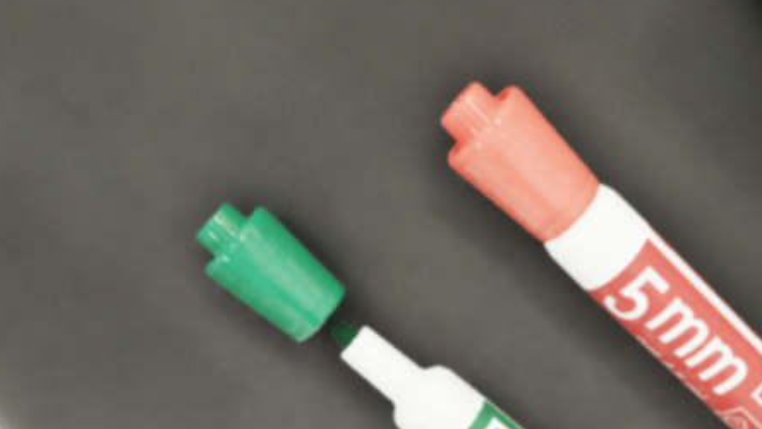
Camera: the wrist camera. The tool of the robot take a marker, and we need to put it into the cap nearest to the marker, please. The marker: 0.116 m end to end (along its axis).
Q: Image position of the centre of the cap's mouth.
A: (322, 315)
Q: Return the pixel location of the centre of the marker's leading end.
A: (333, 325)
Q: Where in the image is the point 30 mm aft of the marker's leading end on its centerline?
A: (440, 413)
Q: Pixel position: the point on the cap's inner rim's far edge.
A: (318, 312)
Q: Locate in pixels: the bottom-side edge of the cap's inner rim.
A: (301, 339)
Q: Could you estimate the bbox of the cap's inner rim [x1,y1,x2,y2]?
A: [301, 291, 343, 339]
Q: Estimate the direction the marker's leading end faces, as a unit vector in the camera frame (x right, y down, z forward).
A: [-0.76, -0.63, -0.19]
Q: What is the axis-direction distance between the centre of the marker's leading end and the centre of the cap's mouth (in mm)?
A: 2.6 mm
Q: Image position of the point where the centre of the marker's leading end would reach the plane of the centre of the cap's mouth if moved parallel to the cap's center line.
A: (324, 317)
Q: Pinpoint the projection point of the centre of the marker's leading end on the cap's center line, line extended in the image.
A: (331, 323)
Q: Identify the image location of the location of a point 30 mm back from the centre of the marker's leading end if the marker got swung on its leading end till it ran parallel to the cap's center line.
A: (434, 411)
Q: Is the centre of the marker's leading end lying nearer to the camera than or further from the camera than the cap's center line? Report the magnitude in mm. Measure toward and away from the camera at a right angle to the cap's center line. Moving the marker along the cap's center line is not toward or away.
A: Can't tell exactly from this view: somewhere between 5.0 mm nearer and 5.0 mm further. A closer look or another angle would help.
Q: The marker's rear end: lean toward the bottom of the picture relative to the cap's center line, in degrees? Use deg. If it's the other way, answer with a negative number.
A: -1
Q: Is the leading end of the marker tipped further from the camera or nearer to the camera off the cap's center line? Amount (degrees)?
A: further, 9 degrees
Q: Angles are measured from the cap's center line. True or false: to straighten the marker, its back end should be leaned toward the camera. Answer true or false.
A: false
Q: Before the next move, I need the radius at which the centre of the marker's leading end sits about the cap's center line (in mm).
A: 3.3 mm
